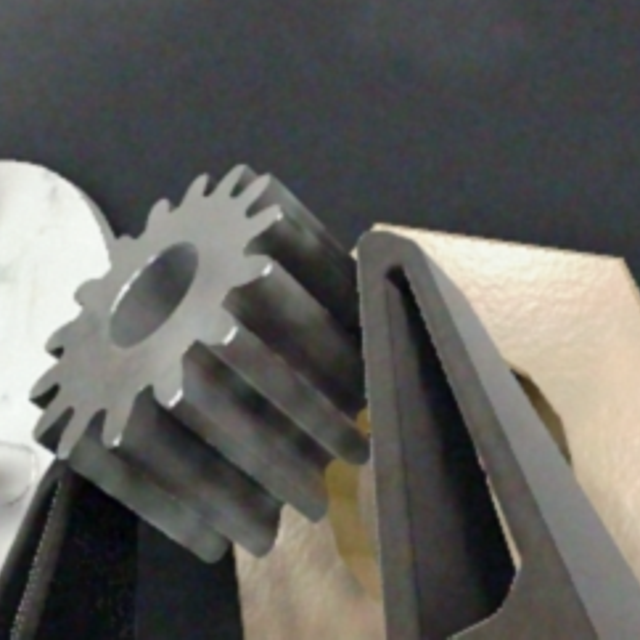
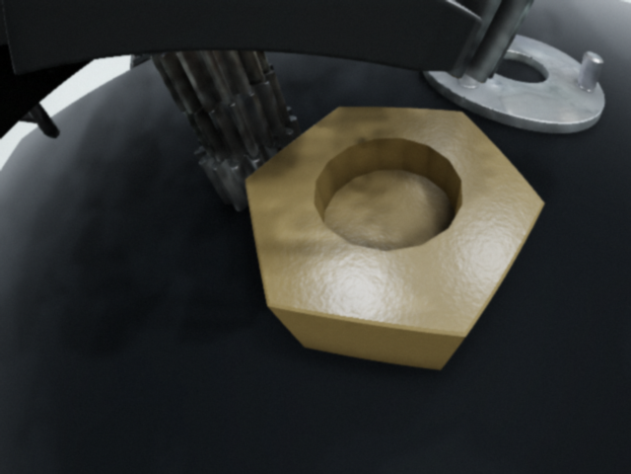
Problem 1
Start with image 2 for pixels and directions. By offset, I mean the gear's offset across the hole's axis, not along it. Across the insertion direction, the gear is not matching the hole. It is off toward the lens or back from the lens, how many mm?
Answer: Back from the lens, 6 mm.

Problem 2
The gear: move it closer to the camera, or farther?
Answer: Closer

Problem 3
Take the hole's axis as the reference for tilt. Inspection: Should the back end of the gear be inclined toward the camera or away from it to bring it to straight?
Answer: The back end should be inclined 7° toward the camera.

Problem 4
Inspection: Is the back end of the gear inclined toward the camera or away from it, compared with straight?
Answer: The back end is inclined 7° away from the camera.

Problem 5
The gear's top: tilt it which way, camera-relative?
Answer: Toward the camera.

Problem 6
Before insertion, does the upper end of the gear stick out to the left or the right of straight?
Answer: right

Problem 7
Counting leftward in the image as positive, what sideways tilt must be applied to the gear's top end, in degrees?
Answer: 25°

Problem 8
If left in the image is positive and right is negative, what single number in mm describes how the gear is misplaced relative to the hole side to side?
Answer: -7 mm
